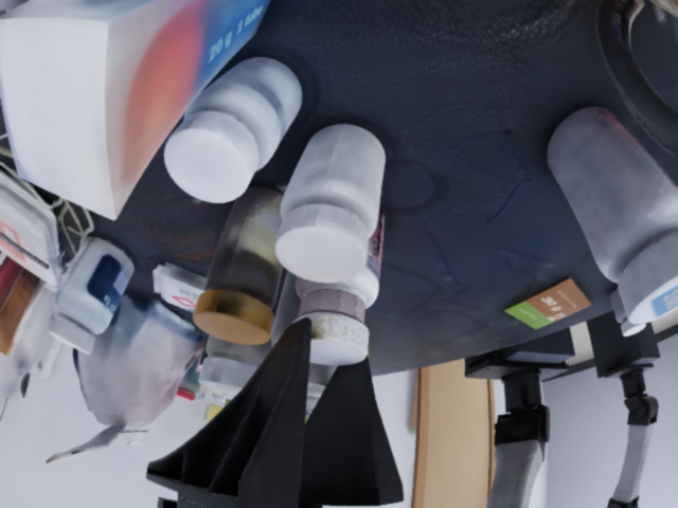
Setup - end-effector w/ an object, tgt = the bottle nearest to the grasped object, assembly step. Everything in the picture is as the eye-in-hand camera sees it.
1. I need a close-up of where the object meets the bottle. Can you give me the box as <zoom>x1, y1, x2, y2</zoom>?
<zoom>260, 280, 400, 420</zoom>
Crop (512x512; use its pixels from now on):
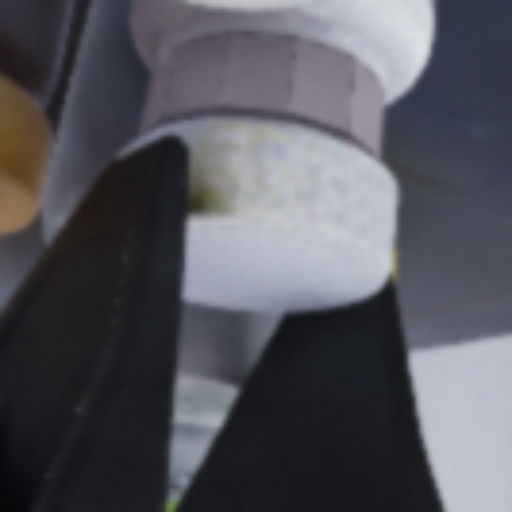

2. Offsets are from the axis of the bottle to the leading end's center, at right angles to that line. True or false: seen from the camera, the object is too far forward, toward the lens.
False

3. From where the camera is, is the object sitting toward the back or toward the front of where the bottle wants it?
back

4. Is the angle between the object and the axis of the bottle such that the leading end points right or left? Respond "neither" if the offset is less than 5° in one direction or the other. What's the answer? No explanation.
neither

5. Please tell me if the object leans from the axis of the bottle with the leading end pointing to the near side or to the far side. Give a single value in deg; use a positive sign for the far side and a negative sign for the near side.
1
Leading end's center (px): [259, 174]
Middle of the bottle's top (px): [260, 161]
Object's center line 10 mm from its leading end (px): [251, 245]
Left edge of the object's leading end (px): [120, 155]
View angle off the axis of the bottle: 67°
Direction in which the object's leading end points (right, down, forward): [0.10, -0.79, 0.60]
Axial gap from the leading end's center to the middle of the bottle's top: 1 mm
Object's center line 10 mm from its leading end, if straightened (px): [250, 245]
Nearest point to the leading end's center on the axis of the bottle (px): [259, 168]
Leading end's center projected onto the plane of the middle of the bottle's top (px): [260, 167]
